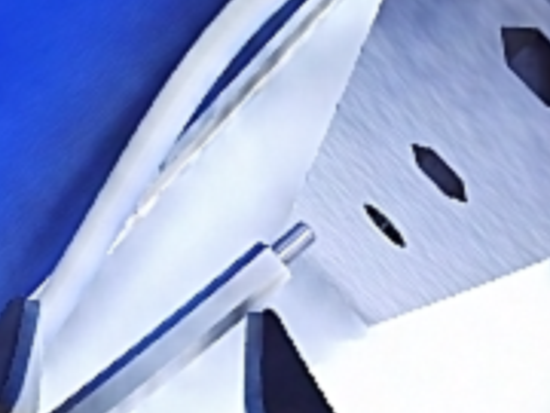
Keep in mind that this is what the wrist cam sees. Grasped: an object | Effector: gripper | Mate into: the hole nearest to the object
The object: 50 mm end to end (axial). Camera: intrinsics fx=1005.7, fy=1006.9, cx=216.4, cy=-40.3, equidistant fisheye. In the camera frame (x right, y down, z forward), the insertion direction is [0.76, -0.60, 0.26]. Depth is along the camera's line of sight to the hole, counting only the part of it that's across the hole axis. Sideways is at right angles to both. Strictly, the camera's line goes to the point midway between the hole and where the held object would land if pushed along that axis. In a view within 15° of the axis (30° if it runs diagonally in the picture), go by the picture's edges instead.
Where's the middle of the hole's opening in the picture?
(439, 173)
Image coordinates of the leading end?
(308, 229)
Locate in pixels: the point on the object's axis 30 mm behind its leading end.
(103, 401)
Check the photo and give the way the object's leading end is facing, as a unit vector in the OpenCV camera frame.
[0.76, -0.59, 0.29]
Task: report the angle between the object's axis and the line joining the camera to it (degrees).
79.2 degrees
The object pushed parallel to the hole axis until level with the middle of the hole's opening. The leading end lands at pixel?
(401, 146)
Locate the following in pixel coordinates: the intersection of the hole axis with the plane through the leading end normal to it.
(344, 260)
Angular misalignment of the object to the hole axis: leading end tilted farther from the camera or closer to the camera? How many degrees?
Farther, 1.4 degrees
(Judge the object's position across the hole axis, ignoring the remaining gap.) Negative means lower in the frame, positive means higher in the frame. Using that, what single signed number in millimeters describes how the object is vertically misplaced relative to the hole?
+5 mm
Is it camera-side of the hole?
No.
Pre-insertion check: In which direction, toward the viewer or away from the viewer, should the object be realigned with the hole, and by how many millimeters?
Toward the viewer, 4 mm
